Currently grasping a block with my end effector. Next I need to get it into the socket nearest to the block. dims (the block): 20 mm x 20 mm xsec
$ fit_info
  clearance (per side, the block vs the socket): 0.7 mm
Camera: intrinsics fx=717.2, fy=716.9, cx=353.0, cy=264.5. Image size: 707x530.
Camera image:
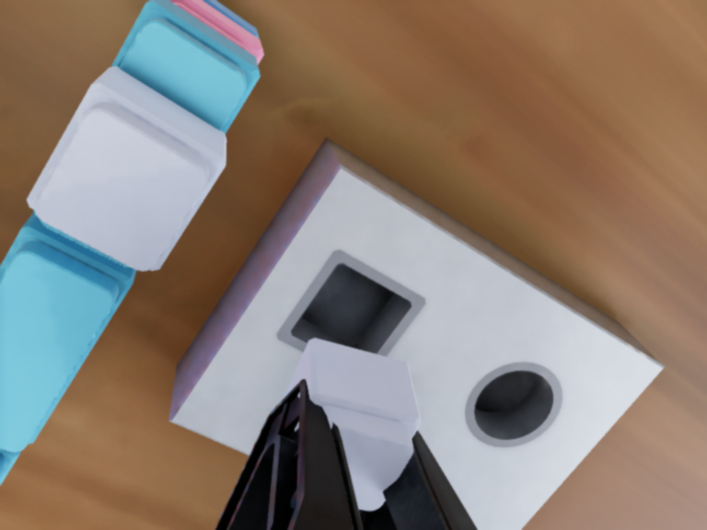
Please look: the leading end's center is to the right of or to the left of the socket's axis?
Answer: left

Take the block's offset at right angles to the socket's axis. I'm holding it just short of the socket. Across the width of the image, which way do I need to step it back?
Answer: To the right.

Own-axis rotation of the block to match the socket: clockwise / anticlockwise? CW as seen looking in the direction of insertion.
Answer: clockwise

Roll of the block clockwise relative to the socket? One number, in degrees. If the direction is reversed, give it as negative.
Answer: -13

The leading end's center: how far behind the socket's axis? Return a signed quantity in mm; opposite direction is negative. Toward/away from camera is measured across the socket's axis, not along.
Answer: -3.9

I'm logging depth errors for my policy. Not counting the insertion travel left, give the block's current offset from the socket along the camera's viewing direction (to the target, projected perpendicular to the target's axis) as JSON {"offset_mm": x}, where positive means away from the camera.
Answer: {"offset_mm": -3.9}

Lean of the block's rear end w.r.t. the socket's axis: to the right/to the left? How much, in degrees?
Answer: 6° left

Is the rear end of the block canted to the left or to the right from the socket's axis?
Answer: left

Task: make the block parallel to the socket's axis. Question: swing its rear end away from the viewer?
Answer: no

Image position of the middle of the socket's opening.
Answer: (351, 318)

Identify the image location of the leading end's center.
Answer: (341, 388)

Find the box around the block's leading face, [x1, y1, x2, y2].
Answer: [275, 335, 410, 435]

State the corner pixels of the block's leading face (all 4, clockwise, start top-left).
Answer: (310, 335), (410, 362), (369, 435), (275, 413)

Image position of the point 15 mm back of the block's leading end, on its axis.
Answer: (347, 446)

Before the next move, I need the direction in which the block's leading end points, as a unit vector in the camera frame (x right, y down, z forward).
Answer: [-0.08, -0.52, 0.85]

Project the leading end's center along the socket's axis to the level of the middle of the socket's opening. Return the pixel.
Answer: (322, 311)

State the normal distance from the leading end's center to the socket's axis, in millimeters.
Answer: 7.2
